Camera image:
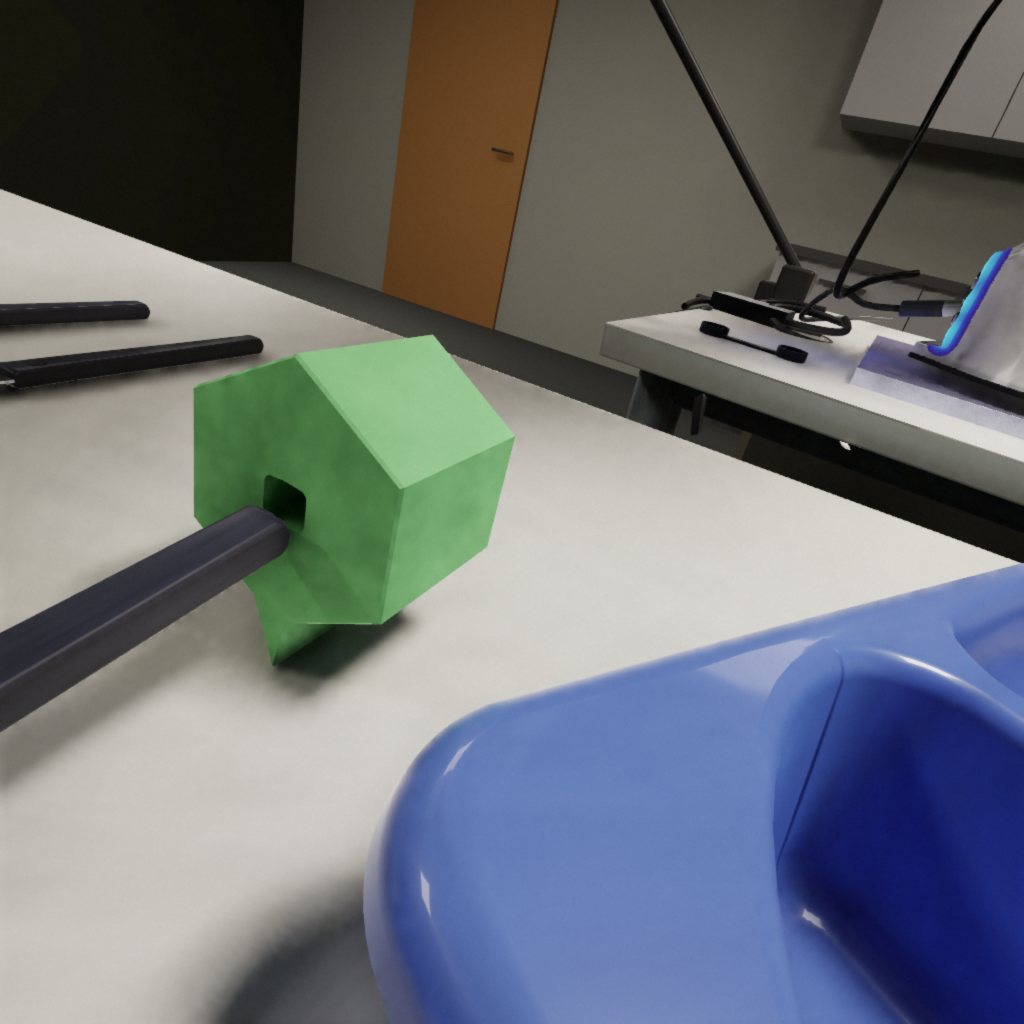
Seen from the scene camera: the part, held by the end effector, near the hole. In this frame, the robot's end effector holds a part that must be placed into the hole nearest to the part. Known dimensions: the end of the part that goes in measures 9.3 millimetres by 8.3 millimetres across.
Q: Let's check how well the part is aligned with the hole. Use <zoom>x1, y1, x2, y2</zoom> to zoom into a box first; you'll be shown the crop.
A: <zoom>80, 410, 330, 660</zoom>
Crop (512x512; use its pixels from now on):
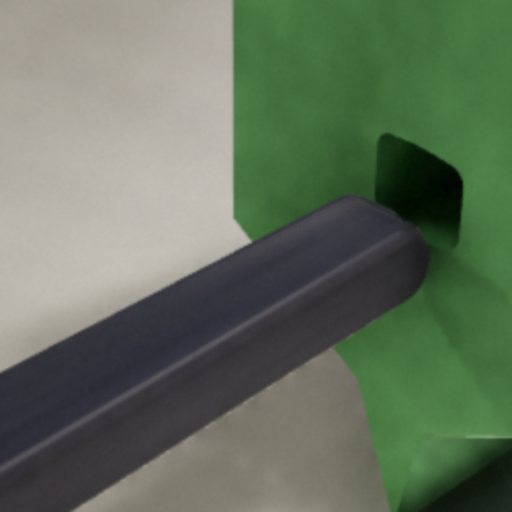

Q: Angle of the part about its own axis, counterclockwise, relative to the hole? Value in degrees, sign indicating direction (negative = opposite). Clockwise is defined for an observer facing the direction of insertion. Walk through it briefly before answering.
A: Across its leading end, its midline runs from (396, 199) to (401, 267)
Matched to the hole, that would run from (397, 199) to (401, 267)
So it's rolled about 1° counterclockwise
=> 1

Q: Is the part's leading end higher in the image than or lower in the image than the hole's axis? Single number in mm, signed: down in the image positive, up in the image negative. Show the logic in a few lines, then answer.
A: Leading end at (399, 233), hole at (417, 193)
Gap along the axis ≈ 1.9 mm
Pushed straight in, it lands at (415, 226)
Its miss has a component of 30.2 px down in the image
Scale that way ≈ 11.33 px/mm
Offset = 30.2 / 11.33 = 2.7 mm
=> 2.7

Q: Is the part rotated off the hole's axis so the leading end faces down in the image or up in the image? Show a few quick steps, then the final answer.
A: Leading end at (399, 233)
30 mm back along its center line: (70, 423)
If it were straight, that would be at (61, 377)
The difference has a component of 47.2 px down in the image
At about 14.44 px/mm, that's 47.2 / 14.44 = 3.3 mm
Its back end leans asin(3.3 / 30) = 6° that way, so its leading end points up in the image
=> Up

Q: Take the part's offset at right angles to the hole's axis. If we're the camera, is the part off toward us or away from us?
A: away from us

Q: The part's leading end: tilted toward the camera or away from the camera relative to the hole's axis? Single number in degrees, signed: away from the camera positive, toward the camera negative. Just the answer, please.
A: -5

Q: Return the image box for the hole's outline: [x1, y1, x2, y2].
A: [374, 134, 462, 250]

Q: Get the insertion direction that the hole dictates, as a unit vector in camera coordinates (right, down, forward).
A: [0.46, -0.32, 0.83]

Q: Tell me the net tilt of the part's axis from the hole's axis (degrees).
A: 8
